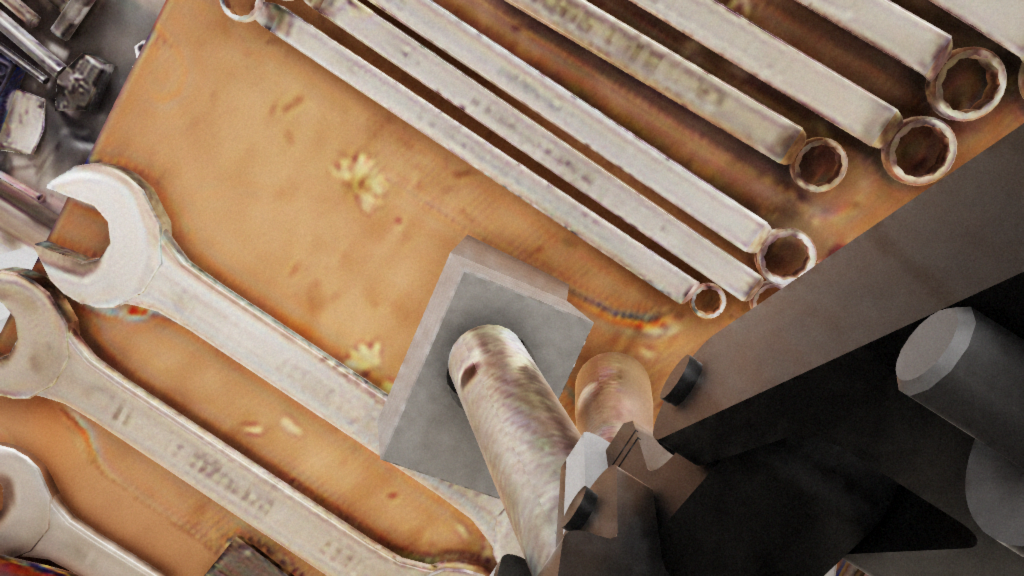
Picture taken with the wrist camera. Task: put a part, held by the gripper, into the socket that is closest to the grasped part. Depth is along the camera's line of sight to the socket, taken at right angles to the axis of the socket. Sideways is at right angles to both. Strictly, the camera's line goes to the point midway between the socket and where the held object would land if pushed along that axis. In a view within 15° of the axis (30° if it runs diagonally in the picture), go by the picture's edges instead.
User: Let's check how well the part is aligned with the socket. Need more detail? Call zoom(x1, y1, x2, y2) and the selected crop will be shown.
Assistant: zoom(320, 250, 630, 560)
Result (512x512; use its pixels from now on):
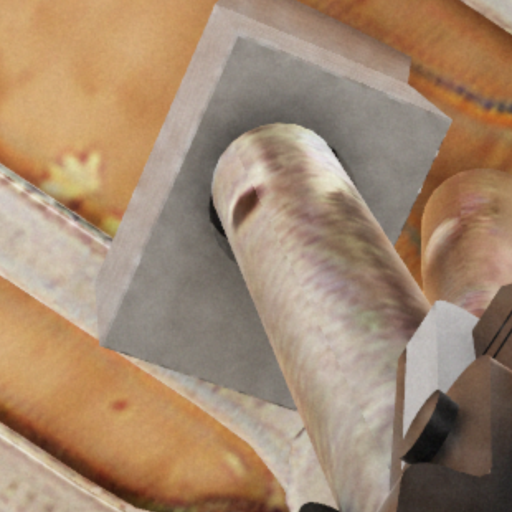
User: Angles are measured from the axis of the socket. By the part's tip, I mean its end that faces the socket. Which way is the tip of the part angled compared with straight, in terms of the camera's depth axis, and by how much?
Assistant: Toward the camera, 6°
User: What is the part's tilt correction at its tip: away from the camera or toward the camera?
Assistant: The tip needs 6° away from the camera.
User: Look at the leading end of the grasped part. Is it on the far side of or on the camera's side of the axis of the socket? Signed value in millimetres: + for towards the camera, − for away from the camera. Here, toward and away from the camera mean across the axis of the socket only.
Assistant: +5.6
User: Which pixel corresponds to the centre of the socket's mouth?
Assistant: [284, 206]
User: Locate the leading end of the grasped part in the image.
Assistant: [276, 184]
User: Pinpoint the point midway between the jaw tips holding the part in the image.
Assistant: [445, 511]
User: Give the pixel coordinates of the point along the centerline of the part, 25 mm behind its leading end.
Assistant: [312, 255]
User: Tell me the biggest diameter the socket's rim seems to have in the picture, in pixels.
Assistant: 153
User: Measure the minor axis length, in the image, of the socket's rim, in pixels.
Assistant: 142
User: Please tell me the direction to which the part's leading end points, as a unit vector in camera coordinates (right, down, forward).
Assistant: [-0.22, -0.29, 0.93]
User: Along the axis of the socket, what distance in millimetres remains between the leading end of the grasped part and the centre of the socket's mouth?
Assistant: 5.2 mm
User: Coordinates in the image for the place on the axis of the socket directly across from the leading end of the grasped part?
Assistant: [290, 216]
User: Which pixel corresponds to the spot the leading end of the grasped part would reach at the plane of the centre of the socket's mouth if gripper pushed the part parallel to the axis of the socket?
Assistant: [270, 174]
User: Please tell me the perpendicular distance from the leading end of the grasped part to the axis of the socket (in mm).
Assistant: 5.7
